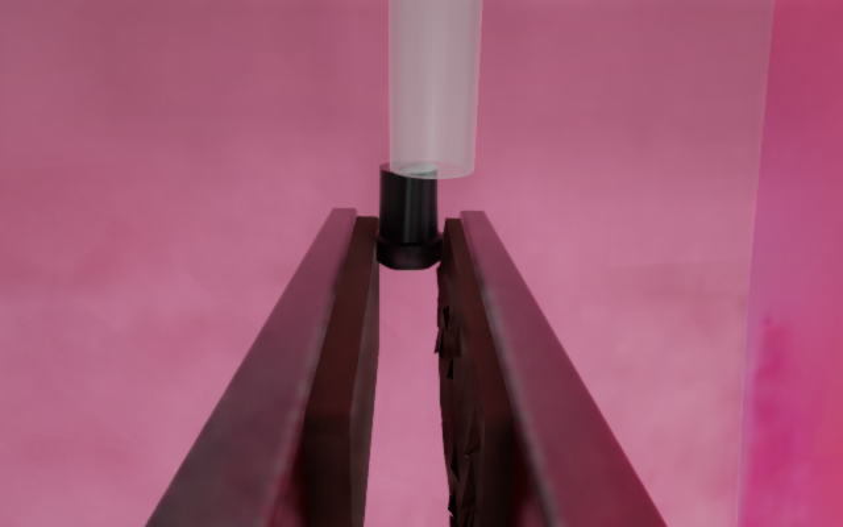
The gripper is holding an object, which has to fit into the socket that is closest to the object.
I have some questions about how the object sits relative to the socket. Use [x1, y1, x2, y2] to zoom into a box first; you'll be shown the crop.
[310, 120, 480, 290]
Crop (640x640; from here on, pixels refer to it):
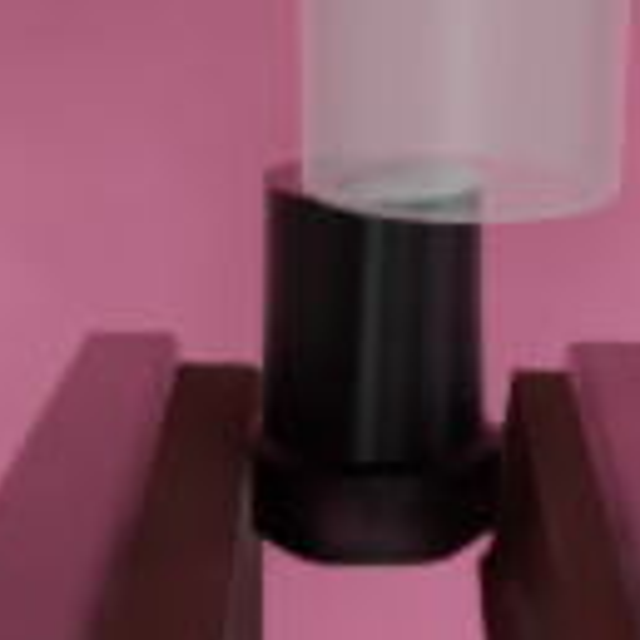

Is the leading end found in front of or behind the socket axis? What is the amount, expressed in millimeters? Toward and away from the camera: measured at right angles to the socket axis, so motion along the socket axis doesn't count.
3 mm behind

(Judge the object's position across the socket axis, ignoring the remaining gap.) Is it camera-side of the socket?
No.

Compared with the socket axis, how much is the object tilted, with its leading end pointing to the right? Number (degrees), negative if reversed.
0

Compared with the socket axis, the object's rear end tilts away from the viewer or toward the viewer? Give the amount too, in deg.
0°

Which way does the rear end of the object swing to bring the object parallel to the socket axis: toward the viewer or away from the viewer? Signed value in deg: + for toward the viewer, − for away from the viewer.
0

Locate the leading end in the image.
[373, 177]

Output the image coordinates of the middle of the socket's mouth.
[460, 185]

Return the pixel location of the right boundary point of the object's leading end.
[486, 178]

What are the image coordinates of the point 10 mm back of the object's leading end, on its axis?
[372, 476]

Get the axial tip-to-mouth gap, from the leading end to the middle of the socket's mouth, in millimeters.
0

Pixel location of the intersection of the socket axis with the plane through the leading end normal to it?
[460, 197]

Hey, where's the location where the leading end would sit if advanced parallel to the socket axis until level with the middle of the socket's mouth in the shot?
[373, 165]

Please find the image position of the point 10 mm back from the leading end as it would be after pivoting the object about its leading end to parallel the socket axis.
[371, 475]

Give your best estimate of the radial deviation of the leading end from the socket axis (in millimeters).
4

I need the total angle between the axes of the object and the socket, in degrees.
0
